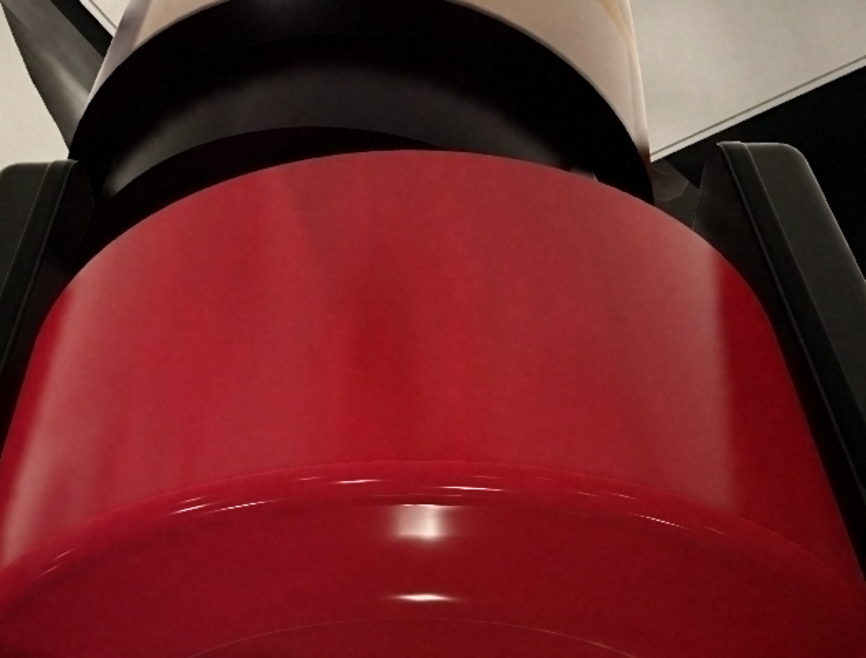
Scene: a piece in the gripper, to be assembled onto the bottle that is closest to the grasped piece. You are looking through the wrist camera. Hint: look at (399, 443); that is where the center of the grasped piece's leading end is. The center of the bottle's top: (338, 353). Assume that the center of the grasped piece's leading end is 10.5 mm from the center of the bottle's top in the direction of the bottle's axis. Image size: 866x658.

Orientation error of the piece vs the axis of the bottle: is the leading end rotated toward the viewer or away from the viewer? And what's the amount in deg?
0 degrees
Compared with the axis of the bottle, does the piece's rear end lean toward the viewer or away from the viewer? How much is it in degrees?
0 degrees
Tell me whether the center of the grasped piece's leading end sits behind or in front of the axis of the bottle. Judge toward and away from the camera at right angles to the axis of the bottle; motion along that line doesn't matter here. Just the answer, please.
in front
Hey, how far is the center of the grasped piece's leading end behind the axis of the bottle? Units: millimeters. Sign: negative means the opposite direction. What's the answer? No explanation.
-3.2
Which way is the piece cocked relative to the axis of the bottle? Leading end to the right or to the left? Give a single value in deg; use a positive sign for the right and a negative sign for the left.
-5
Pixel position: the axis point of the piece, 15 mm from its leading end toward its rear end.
(404, 646)
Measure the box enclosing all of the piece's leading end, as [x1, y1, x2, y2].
[29, 146, 779, 626]
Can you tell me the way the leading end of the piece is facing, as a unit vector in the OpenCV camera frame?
[0.02, -0.72, 0.70]
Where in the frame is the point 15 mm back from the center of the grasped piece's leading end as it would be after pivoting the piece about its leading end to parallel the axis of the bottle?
(382, 645)
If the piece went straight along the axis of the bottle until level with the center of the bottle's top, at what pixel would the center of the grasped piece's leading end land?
(409, 332)
